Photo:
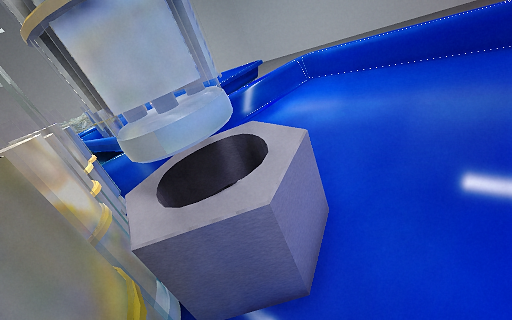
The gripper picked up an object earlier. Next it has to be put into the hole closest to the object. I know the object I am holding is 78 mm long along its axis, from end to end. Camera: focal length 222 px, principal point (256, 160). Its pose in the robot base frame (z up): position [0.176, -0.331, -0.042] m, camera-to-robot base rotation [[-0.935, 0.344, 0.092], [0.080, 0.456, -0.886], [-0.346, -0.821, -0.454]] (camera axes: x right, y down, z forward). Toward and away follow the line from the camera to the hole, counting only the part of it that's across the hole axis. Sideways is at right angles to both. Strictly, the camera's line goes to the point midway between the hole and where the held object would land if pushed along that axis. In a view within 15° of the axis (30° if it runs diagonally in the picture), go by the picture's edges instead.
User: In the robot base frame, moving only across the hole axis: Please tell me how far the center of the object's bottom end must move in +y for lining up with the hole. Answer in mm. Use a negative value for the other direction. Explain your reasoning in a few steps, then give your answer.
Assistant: Move right ≈ 3.0 mm, along [-0.95, -0.32, 0.00]
Move away from the camera ≈ -1.2 mm, along [0.32, -0.95, 0.00]
y: 3.0 × -0.32 + -1.2 × -0.95 = 0.2 mm
Final answer: 0.2

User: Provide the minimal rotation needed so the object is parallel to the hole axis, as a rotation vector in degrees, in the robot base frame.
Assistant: [0, 0, 0]

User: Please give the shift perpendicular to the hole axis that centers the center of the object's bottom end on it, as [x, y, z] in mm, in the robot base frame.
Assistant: [-3.2, 0.2, 0.0]

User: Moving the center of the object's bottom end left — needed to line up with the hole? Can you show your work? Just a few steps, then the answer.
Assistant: Bottom at (184, 133), hole at (211, 163)
Gap along the axis ≈ 13.7 mm
Pushed straight in, it lands at (203, 166)
Its miss has a component of 8.4 px left
Scale that way ≈ 2.81 px/mm
Offset = 8.4 / 2.81 = 3.0 mm
Final answer: no

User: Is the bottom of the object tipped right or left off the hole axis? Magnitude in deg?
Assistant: 0 degrees

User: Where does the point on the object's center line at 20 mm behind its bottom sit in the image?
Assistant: (150, 74)

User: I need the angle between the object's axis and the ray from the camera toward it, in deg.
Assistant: 77

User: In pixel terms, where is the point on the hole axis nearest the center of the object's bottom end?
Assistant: (193, 130)

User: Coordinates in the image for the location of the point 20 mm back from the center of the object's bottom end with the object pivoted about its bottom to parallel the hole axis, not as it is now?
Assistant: (151, 74)
